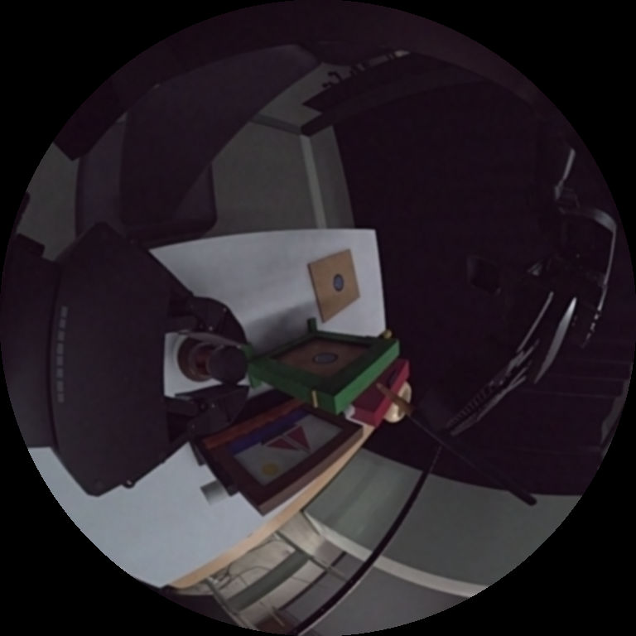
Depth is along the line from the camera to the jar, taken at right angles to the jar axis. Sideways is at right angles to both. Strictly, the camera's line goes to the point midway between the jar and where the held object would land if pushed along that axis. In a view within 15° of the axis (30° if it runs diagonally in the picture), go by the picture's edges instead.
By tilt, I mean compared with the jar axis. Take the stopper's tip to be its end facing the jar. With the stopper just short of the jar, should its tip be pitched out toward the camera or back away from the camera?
Back away from the camera

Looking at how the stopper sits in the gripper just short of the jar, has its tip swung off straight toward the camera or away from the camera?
Its tip has swung 8° toward the camera.

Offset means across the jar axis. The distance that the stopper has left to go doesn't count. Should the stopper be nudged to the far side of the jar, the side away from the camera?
No

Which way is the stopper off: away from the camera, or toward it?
away

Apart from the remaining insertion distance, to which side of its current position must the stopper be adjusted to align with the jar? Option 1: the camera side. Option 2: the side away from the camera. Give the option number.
1

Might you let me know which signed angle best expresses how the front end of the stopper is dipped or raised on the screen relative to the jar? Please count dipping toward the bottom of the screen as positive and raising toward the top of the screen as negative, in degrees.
+20°

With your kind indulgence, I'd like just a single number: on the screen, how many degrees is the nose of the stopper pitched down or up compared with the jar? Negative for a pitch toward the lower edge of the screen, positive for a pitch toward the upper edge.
-20°

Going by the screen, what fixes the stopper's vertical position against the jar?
Bring it lower

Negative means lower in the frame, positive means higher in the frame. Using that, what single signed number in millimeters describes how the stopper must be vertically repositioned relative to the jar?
-1.5 mm
